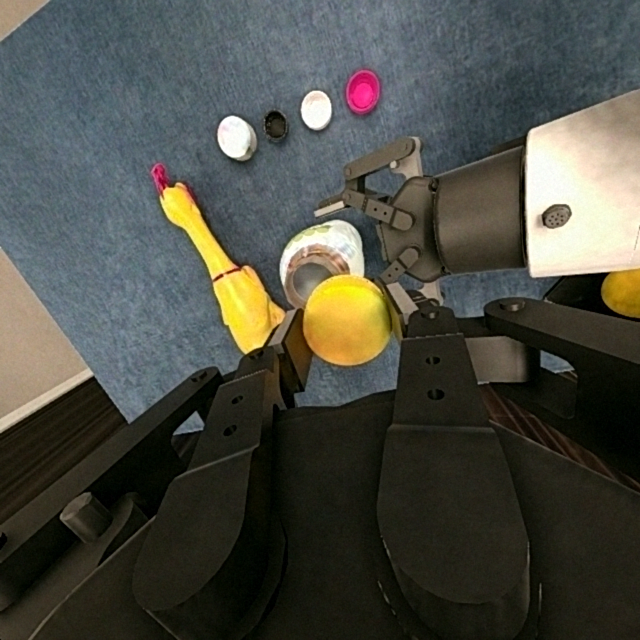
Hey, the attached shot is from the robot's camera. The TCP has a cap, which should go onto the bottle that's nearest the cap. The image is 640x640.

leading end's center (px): [346, 313]
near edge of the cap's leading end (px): [362, 277]
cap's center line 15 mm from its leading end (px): [346, 327]
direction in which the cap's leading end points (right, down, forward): [0.07, -0.40, 0.91]
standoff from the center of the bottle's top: 26 mm
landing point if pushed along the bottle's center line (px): [348, 297]
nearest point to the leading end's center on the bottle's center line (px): [301, 302]
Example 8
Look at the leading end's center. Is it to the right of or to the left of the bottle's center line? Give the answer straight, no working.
right
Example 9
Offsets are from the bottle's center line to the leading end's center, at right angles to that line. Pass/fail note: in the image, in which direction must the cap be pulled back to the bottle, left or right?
Left
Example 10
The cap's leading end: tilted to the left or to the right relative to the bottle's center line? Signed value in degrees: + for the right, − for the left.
-4
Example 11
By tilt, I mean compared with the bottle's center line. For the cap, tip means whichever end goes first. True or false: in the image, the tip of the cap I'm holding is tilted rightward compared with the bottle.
False
